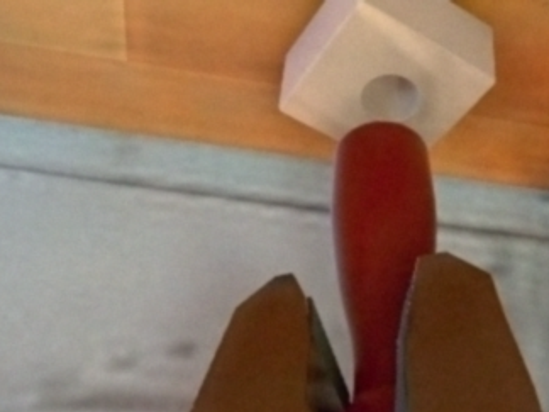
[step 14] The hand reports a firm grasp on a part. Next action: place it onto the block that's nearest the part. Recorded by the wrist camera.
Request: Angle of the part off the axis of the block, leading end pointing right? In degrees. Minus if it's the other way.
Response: -3
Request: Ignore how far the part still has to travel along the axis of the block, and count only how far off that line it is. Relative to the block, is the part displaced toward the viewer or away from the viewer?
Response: Away from the viewer
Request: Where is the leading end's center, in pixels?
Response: [381, 155]
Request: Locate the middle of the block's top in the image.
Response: [384, 97]
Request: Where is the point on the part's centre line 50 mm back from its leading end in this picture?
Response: [388, 386]
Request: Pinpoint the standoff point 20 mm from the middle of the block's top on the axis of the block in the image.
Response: [381, 173]
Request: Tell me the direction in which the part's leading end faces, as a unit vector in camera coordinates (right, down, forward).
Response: [-0.02, -0.81, 0.59]
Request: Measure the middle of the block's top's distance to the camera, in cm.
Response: 17.6 cm
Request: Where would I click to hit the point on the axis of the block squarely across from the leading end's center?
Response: [383, 136]
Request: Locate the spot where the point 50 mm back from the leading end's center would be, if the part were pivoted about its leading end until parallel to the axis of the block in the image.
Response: [371, 386]
